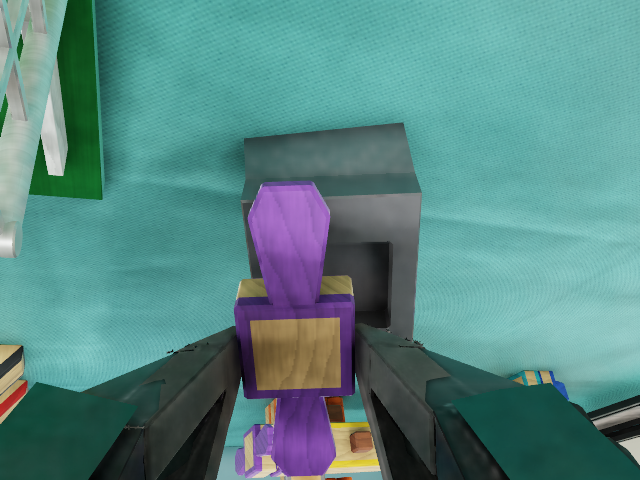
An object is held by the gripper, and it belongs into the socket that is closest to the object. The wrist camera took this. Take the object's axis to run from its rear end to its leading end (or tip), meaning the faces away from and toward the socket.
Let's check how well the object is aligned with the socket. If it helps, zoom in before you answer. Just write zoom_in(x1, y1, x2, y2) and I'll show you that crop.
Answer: zoom_in(150, 150, 460, 460)
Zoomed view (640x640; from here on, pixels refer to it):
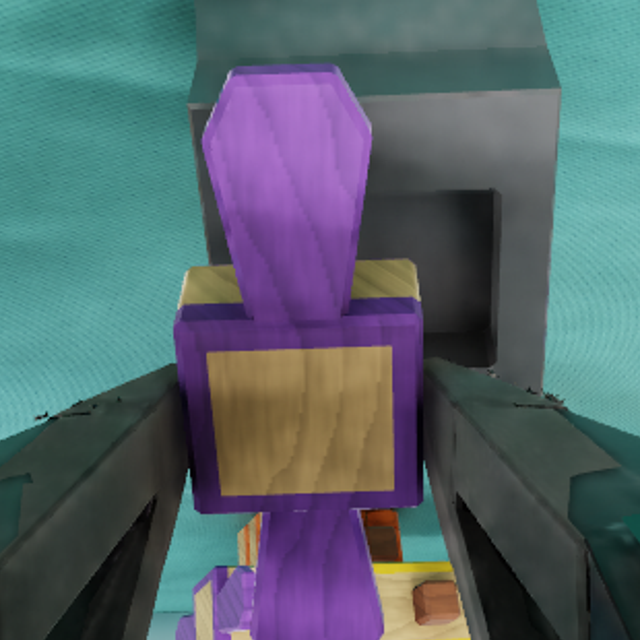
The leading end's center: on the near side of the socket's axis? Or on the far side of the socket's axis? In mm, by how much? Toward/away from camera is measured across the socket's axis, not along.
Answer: near side, 1.9 mm
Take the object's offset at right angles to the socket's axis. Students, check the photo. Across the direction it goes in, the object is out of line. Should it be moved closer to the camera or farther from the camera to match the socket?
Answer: Farther
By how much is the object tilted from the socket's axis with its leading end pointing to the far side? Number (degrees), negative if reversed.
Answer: 6.1
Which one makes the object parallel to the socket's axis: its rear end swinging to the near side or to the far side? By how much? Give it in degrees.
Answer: far side, 6.1 degrees
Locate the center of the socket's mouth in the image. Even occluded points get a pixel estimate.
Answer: [387, 286]
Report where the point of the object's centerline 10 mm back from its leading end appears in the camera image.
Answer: [304, 396]
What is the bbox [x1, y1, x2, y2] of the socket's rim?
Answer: [266, 188, 502, 375]
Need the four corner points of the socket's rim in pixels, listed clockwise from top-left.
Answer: [266, 197], [502, 188], [496, 367], [284, 375]
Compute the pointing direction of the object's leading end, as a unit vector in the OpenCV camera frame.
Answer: [-0.02, -0.44, 0.90]
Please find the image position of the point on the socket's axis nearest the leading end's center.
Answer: [391, 363]
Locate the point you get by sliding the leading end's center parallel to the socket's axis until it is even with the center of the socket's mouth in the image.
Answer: [309, 277]
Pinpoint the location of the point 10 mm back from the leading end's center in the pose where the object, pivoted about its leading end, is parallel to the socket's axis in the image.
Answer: [303, 402]
